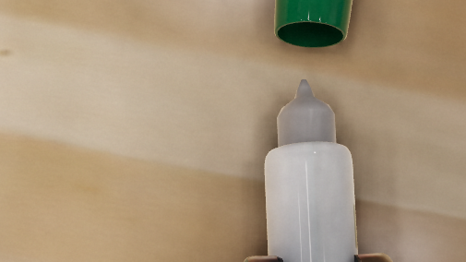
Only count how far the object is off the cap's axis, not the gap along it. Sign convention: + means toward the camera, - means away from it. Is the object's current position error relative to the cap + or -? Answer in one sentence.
The error is +.
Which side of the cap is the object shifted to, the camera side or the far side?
The camera side, 1.7 mm.
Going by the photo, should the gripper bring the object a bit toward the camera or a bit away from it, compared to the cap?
A bit away from the camera, 1.7 mm.
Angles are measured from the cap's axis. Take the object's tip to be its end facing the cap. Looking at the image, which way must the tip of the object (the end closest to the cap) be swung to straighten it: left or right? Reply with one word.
right
